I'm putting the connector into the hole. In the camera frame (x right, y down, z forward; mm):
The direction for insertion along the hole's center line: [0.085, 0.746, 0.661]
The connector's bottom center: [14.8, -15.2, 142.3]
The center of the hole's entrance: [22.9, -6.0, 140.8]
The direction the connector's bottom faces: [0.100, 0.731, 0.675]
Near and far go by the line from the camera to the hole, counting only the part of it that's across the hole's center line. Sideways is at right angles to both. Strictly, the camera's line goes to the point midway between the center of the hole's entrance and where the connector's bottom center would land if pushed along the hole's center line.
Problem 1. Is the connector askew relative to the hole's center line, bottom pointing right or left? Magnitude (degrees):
Right, 1°

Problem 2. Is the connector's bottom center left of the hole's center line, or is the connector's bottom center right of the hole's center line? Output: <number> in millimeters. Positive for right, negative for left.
-8.3

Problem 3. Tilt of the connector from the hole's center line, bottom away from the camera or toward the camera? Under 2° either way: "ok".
ok

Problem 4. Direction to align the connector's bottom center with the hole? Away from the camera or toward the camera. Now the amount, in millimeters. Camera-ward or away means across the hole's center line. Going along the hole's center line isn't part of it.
Toward, 6.4 mm
